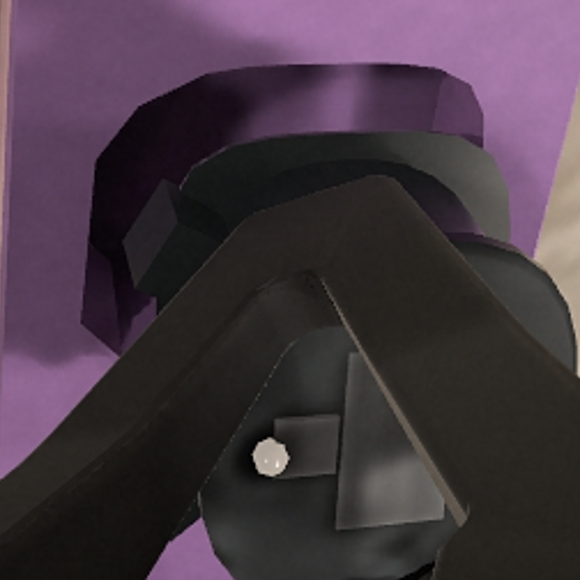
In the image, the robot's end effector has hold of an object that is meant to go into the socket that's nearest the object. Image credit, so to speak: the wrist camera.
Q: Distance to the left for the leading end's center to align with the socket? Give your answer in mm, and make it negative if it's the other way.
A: +1
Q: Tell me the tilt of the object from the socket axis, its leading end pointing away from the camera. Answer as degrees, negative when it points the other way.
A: +14.0
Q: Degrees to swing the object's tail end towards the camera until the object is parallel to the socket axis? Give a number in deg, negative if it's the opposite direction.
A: -14.0
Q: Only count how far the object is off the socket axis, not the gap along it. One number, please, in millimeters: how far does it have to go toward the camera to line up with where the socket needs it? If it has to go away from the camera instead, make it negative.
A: +4 mm
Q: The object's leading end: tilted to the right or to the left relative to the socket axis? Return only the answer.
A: Left
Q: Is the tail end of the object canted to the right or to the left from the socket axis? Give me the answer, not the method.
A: Right
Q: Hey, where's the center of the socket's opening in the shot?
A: (284, 215)
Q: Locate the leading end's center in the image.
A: (313, 302)
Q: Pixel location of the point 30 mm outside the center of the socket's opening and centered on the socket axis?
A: (352, 470)
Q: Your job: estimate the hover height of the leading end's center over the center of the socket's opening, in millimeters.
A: 8 mm
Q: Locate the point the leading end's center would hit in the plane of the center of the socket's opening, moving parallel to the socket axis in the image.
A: (297, 243)
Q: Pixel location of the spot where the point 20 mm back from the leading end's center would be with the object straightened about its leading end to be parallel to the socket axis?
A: (361, 478)
